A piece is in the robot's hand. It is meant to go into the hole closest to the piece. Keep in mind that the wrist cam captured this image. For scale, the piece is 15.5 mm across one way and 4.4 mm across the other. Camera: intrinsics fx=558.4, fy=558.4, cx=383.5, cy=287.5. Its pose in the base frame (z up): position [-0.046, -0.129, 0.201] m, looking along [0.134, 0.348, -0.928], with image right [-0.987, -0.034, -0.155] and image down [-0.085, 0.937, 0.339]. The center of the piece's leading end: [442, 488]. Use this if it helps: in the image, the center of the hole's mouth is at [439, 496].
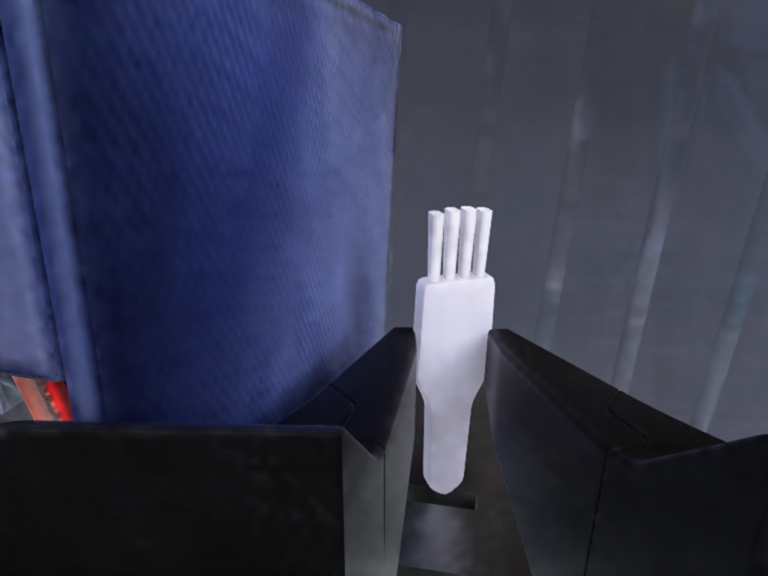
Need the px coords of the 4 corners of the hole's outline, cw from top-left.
[403, 483], [477, 492], [477, 510], [400, 499]

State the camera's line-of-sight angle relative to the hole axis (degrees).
50

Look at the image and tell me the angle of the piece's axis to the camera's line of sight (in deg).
48

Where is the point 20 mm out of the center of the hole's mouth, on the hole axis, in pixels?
[445, 418]

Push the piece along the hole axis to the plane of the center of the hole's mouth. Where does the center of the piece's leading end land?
[441, 496]

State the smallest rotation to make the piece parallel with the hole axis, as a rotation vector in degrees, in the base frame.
[2, 0, -1]

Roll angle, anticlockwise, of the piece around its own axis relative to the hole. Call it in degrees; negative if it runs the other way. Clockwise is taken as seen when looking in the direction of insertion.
+27

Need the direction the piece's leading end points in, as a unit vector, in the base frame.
[-0.02, 1.00, -0.04]

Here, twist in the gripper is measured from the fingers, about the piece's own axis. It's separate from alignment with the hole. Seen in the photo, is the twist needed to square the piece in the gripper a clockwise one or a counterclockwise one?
It's a clockwise twist.

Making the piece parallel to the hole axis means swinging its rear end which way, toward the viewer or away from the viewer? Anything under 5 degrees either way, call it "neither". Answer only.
neither

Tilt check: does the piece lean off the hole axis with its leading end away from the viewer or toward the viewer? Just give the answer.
away

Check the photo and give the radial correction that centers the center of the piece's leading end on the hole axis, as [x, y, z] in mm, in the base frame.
[0.5, 0.0, -0.1]

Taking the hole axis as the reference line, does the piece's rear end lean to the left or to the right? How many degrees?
1 degree left
